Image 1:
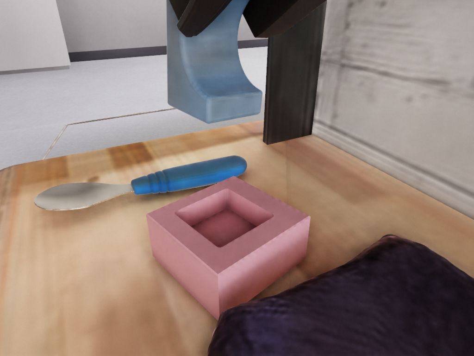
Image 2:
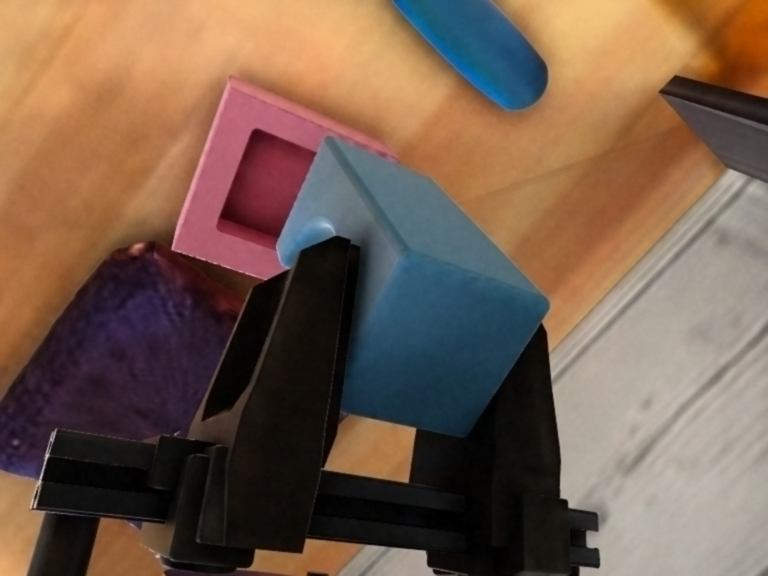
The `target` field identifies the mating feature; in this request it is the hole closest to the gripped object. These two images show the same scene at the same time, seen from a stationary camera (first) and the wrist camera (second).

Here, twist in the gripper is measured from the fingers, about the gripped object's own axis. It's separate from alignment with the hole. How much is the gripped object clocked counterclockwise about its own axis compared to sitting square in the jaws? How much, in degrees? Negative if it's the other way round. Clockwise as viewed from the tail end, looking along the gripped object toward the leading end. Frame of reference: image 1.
0
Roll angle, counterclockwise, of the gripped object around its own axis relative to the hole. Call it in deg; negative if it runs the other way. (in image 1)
-1
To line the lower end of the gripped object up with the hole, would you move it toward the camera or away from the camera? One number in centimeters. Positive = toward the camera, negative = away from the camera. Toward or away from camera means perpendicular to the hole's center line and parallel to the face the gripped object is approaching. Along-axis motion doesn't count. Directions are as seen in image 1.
1.7
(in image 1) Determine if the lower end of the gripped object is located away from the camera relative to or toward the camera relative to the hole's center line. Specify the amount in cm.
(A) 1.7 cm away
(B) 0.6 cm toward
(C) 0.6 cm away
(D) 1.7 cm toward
A
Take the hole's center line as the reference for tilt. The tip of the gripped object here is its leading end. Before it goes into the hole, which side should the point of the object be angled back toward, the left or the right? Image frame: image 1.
It should be angled back toward the right.
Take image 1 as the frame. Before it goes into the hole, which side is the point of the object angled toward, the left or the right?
It's angled toward the left.
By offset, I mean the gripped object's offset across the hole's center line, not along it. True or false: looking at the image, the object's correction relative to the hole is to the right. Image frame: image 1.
True
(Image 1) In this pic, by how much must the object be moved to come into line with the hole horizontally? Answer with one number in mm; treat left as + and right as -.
-3 mm
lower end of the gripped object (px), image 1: (213, 110)
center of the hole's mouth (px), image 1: (223, 214)
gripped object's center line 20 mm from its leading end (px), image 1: (216, 62)
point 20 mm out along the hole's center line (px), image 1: (222, 176)
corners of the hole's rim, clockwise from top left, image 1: (172, 212), (227, 187), (275, 215), (219, 248)
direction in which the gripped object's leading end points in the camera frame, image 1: [-0.08, 0.88, 0.46]
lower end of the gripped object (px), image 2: (354, 211)
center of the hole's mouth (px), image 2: (285, 199)
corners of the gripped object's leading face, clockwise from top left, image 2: (324, 131), (433, 177), (379, 280), (273, 246)
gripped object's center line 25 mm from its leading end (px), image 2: (381, 258)
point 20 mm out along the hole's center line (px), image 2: (291, 221)
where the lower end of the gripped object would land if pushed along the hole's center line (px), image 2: (329, 164)
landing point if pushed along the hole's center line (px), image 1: (217, 195)
